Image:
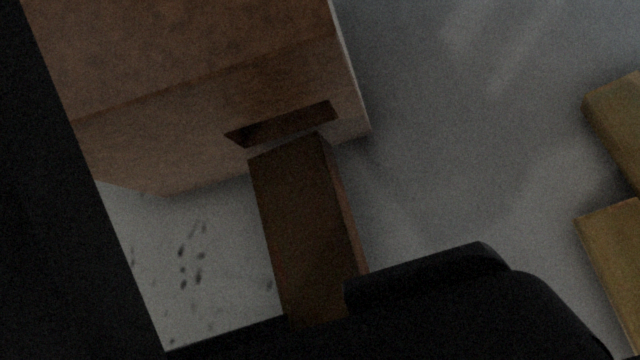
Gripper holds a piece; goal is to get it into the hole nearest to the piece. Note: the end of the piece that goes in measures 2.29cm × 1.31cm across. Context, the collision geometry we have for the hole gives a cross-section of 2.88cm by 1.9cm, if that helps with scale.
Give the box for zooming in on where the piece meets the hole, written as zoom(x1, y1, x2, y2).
zoom(70, 10, 380, 320)
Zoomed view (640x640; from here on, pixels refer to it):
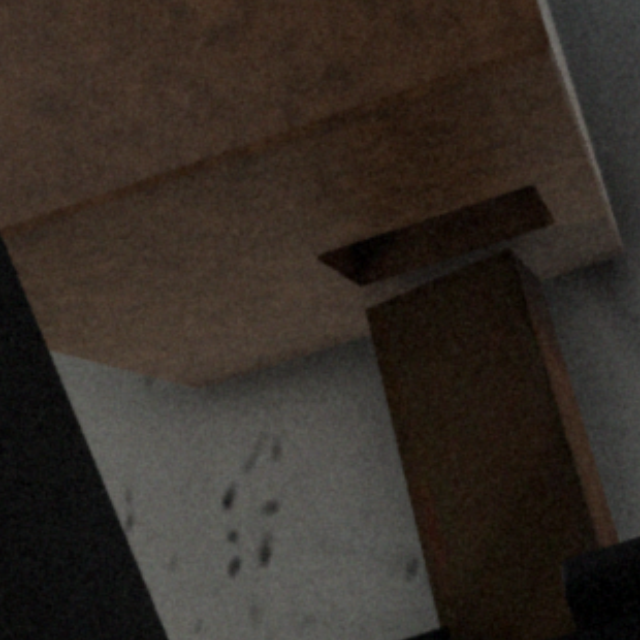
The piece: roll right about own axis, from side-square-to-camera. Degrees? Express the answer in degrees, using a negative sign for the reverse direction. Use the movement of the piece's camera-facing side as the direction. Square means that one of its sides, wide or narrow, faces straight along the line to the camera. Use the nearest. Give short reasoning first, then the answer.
Across its leading end, its midline runs from (383, 322) to (525, 262)
Square to the camera, that would run from (376, 314) to (530, 272)
So it's rolled about 16° left
Answer: -16
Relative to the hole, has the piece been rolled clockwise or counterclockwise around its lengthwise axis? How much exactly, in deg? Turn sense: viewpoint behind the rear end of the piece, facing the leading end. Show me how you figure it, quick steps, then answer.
Across its leading end, its midline runs from (383, 322) to (525, 262)
Matched to the hole, that would run from (380, 319) to (528, 266)
So it's rolled about 7° counterclockwise
Answer: Counterclockwise, 7°
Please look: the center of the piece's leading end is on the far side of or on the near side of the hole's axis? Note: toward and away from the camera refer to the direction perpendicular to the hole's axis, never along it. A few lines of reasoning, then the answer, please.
Leading end at (453, 293), hole at (440, 239)
Gap along the axis ≈ 3.8 mm
Pushed straight in, it lands at (446, 268)
Its miss has a component of 29.4 px to the far side
Scale that way ≈ 2.09 px/mm
Offset = 29.4 / 2.09 = 14.1 mm
Answer: Far side
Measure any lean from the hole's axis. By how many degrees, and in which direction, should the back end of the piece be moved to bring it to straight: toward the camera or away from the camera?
12°, away from the camera
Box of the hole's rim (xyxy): [313, 183, 556, 287]
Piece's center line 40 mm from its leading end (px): (529, 564)
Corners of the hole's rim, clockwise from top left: (313, 256), (534, 183), (556, 223), (359, 287)
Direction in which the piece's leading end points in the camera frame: [-0.26, -0.88, 0.39]
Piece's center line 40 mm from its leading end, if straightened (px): (530, 571)
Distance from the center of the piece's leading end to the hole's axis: 14.1 mm
